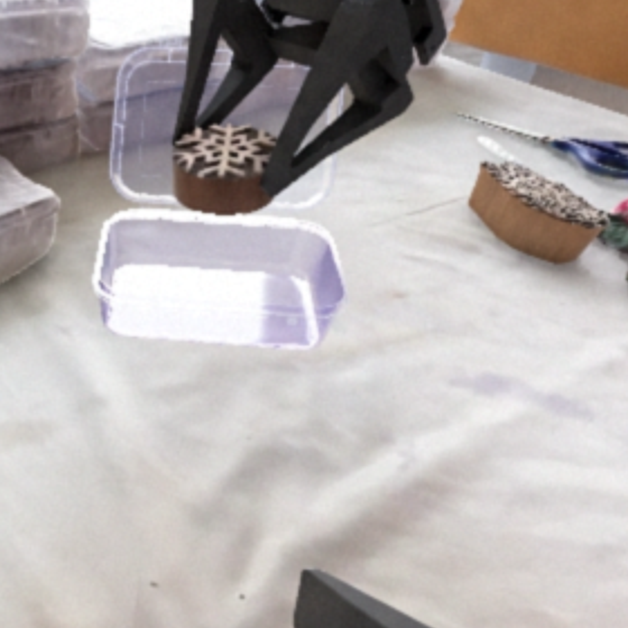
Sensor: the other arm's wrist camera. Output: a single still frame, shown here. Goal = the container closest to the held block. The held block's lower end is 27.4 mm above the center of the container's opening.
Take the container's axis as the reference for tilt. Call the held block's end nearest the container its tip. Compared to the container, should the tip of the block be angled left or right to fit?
Left.
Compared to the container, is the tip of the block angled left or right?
Right.
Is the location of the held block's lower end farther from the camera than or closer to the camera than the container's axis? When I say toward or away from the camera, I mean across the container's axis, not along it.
farther
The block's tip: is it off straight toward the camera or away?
Away, by 3.5°.
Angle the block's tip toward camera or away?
toward
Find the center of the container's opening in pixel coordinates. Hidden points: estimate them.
[219, 254]
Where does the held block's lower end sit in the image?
[222, 190]
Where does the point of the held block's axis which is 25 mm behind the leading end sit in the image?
[224, 145]
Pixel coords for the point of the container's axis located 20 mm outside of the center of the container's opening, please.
[225, 221]
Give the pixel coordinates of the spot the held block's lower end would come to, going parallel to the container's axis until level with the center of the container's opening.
[214, 234]
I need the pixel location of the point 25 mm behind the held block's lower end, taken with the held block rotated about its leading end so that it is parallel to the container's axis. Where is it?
[230, 144]
